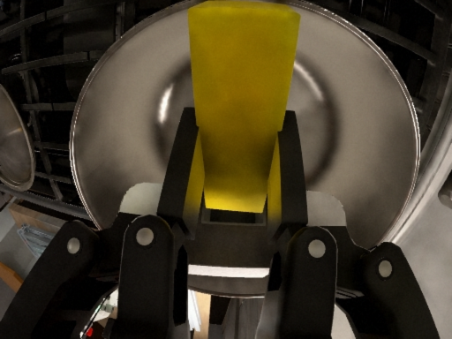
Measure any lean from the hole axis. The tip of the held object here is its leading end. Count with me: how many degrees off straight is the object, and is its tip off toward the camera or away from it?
10 degrees, toward the camera.
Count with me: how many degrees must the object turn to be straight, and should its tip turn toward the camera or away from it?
10 degrees, away from the camera.
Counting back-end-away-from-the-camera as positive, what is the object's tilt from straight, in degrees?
10 degrees
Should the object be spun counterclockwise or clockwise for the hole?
Counterclockwise
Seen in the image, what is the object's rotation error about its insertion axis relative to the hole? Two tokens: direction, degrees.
clockwise 3
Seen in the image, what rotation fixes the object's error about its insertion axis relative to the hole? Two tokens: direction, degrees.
anticlockwise 3
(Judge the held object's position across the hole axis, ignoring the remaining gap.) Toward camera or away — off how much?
1.9 mm toward the camera.
